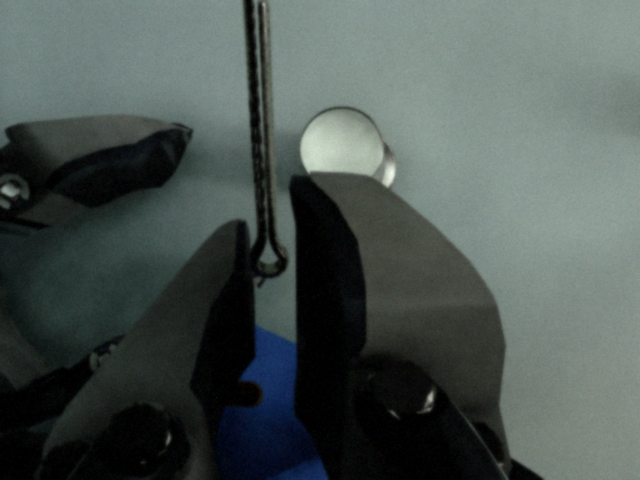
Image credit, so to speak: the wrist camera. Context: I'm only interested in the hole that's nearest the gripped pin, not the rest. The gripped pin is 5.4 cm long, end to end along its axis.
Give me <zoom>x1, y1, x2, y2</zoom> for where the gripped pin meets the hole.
<zoom>70, 110, 430, 470</zoom>
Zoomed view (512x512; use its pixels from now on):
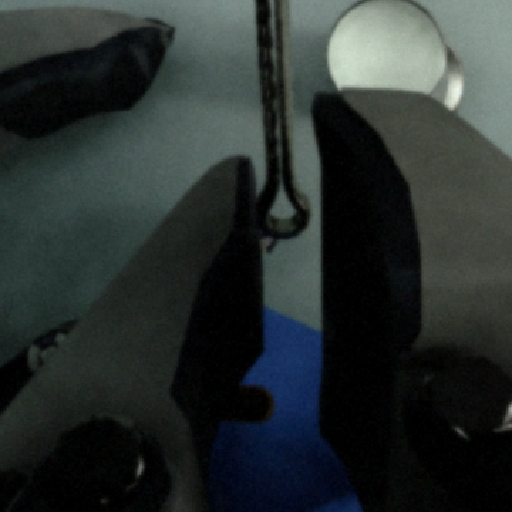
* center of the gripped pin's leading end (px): [284, 236]
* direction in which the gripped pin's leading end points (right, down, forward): [0.00, 0.85, 0.53]
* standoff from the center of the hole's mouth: 29.9 mm
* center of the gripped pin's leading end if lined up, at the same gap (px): [256, 242]
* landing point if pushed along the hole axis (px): [259, 395]
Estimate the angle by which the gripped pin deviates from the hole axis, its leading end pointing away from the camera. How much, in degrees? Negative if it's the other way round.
-1
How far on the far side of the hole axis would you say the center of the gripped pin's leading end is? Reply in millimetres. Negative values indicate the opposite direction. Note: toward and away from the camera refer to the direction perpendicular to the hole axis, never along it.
+2.2
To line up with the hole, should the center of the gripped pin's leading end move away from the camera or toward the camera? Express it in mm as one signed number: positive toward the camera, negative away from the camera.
+2.2
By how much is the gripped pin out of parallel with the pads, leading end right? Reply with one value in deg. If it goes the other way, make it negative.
-1
